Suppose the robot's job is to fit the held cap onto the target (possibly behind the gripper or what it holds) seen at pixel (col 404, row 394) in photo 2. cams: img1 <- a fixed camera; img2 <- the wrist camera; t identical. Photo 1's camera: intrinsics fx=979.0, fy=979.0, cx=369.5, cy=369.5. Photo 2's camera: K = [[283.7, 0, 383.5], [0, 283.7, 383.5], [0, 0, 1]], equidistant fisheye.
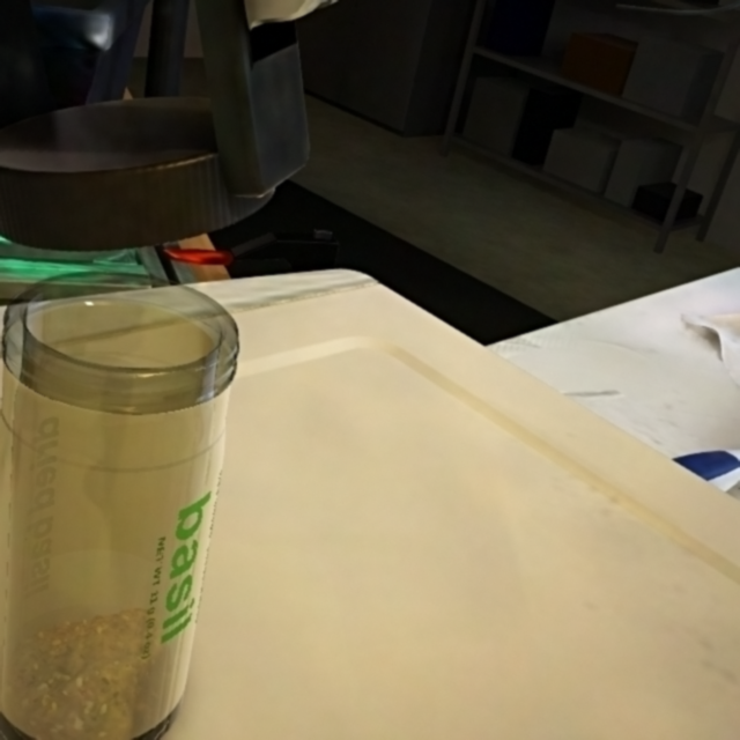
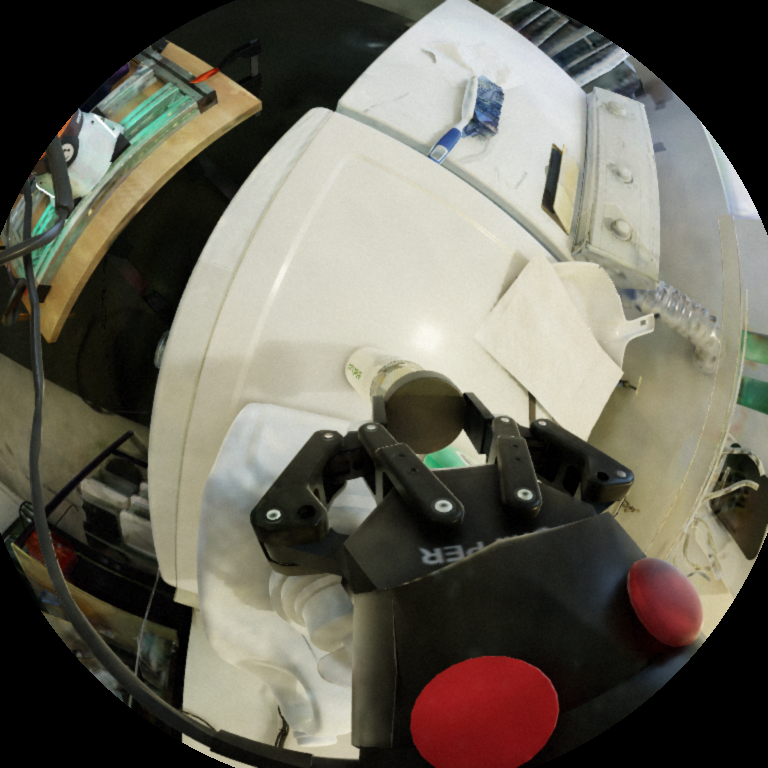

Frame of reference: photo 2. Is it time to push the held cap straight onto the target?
Not yet. Swing the held cap's tail end 13 degrees to the right and 6 degrees toward the top of the picture, pivoting on its leading end. Move the held cap 1.4 mm to the left and 3.0 mm toward the top of the picture. Then guide it straight on.
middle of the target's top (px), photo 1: [126, 317]
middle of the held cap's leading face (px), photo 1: [135, 200]
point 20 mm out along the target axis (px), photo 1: [135, 223]
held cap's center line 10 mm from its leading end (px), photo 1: [126, 146]
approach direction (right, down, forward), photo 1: [-0.20, 0.86, 0.46]
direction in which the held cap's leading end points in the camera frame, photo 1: [0.05, 0.88, 0.48]
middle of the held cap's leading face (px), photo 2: [422, 409]
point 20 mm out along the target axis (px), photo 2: [416, 402]
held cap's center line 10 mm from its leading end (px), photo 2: [425, 416]
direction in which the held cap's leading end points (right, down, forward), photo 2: [-0.08, -0.33, 0.94]
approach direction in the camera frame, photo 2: [-0.31, -0.22, 0.93]
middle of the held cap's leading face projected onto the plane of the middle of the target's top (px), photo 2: [406, 398]
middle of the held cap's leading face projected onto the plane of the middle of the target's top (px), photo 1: [123, 324]
